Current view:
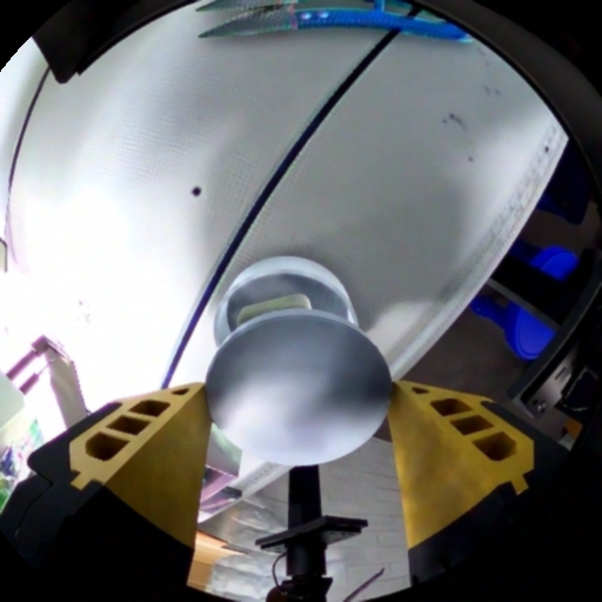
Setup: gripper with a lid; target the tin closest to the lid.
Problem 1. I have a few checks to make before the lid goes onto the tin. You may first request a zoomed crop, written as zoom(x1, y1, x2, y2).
zoom(140, 140, 460, 460)
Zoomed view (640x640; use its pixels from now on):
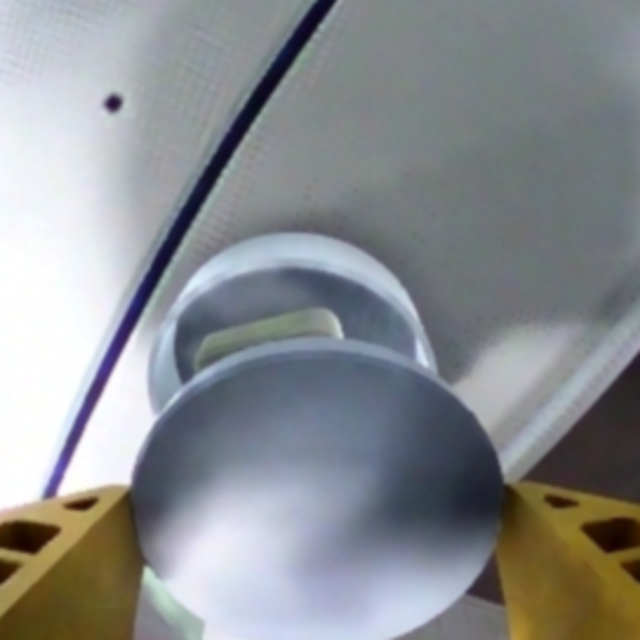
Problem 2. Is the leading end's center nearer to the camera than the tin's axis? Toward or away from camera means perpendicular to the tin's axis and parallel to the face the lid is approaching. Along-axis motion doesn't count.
no
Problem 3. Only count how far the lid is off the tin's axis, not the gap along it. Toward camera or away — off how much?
8.6 mm away from the camera.
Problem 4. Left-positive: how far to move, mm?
6.0 mm
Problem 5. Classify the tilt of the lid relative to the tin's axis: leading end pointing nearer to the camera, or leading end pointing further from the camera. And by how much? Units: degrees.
further, 10 degrees
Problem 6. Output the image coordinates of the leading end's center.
[317, 509]
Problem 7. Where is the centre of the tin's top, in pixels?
[290, 400]
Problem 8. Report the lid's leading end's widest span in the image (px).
353 px
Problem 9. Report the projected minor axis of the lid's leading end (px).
290 px
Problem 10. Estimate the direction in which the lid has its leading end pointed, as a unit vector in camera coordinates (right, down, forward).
[-0.01, -0.26, 0.97]
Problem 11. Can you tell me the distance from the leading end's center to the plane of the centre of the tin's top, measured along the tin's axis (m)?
0.0249 m
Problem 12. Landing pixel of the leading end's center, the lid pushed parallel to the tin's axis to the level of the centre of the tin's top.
[316, 432]
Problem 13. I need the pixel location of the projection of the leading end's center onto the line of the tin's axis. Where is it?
[285, 475]
